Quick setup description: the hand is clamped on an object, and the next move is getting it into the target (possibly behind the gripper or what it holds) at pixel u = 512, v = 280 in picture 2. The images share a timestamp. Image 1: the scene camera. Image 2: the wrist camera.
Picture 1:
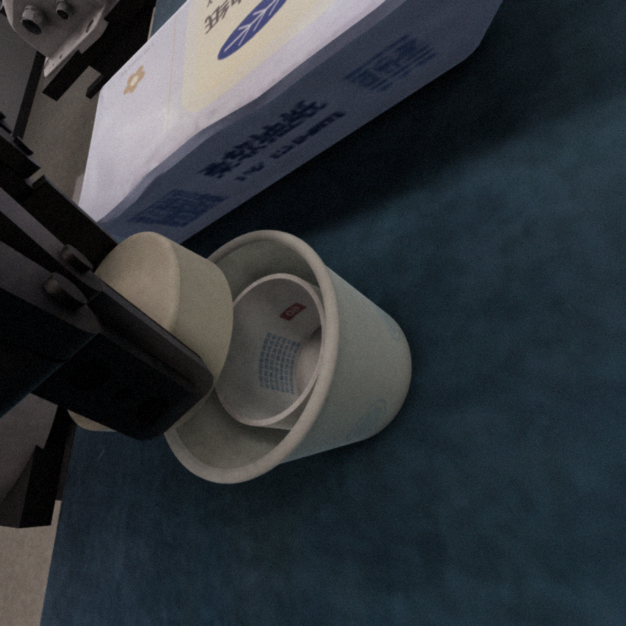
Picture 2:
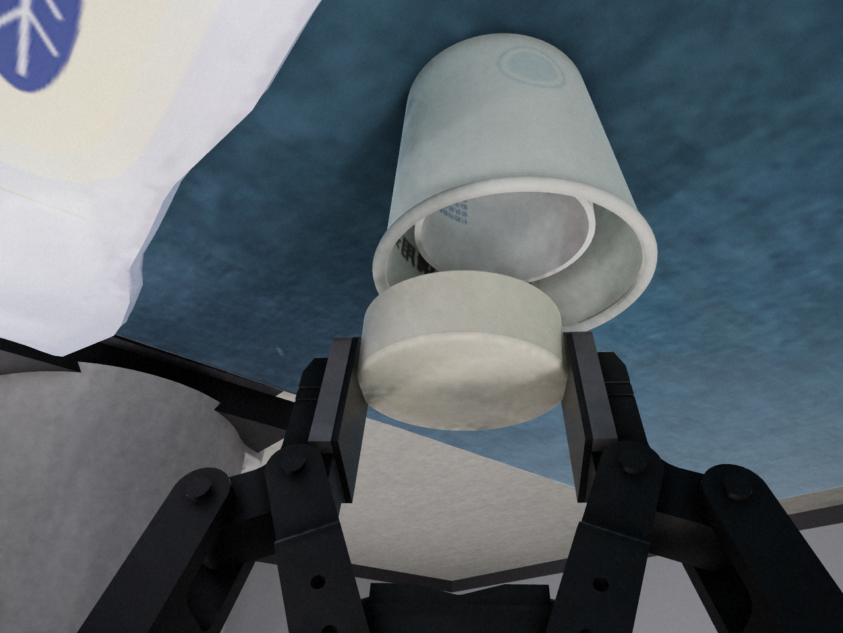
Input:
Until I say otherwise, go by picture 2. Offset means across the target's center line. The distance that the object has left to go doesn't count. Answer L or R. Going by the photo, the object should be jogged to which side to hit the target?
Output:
R
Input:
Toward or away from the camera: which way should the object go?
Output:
Toward the camera
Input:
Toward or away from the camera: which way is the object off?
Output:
Away from the camera
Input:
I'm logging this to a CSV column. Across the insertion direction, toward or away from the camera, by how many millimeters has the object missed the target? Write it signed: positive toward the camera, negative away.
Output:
-9.5
